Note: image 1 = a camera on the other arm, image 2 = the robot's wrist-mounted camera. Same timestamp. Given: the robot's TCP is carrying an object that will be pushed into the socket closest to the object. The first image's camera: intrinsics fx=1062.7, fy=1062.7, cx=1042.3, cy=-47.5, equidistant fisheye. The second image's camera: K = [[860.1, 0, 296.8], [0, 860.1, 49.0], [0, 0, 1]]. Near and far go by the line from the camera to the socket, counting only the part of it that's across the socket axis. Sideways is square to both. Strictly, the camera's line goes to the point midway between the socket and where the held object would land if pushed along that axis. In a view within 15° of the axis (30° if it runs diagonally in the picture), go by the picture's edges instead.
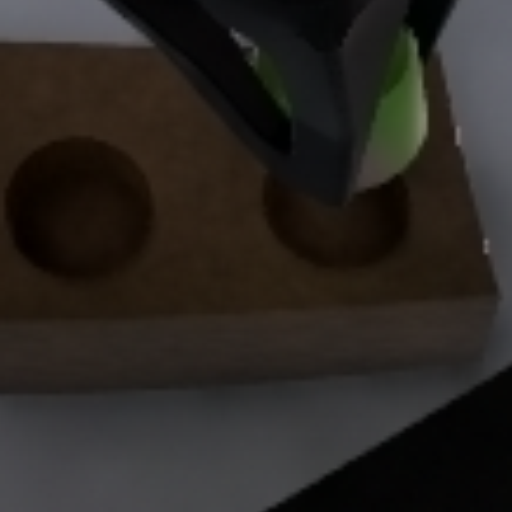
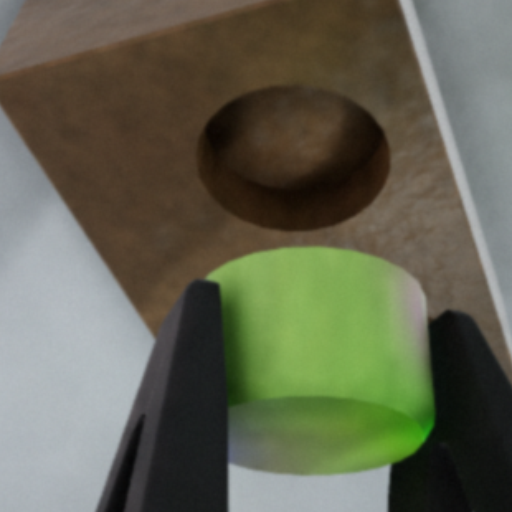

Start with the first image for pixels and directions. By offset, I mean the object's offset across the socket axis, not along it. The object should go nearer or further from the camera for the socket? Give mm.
Further, 3 mm.
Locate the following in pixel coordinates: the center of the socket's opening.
(336, 200)
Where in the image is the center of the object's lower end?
(344, 122)
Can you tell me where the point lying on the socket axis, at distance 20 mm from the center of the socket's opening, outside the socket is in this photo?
(343, 138)
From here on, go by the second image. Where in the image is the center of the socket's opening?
(293, 162)
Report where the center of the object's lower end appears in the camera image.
(309, 305)
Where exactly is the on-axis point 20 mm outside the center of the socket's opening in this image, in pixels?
(290, 258)
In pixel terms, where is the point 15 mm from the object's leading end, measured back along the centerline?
(310, 422)
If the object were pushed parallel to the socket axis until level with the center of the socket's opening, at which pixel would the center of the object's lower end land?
(310, 162)
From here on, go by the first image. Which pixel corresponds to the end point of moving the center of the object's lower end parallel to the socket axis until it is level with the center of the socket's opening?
(334, 212)
